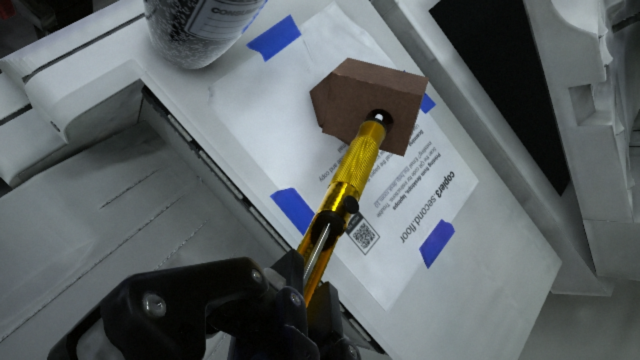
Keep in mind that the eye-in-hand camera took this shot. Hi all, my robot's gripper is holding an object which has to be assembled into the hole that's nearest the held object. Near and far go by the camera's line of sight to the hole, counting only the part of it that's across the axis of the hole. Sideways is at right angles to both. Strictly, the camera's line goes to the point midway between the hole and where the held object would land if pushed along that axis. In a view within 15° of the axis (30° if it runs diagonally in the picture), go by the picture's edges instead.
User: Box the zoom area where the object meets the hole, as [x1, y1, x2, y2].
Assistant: [330, 60, 450, 180]
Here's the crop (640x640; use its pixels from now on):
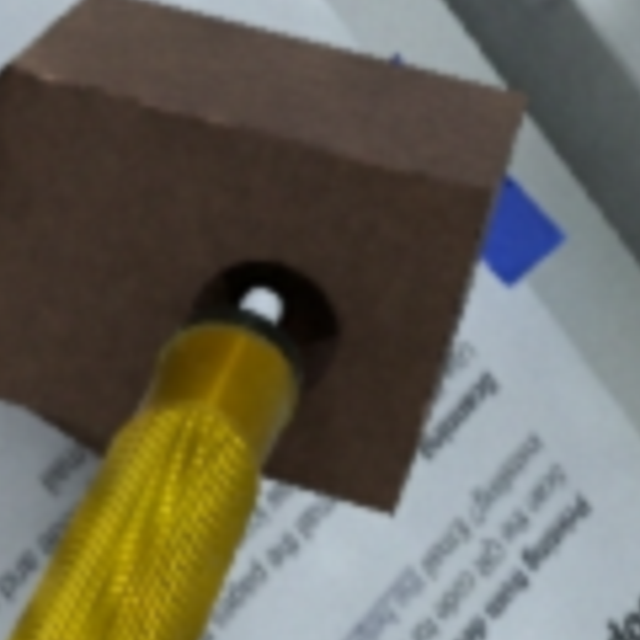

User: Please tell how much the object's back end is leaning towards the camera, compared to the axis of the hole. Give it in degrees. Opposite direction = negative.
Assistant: -6

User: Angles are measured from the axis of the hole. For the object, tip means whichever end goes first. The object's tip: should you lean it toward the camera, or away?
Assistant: away

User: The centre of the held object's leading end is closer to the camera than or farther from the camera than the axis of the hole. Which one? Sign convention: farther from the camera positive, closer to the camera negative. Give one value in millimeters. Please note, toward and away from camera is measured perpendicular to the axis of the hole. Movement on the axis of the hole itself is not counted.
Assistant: -8.5

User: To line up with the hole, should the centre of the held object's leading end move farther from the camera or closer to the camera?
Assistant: farther
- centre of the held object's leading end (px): [262, 304]
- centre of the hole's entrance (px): [262, 333]
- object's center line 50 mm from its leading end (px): [174, 493]
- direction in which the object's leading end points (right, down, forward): [0.33, -0.59, 0.74]
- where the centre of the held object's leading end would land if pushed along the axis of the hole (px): [276, 280]
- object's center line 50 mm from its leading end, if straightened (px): [176, 452]
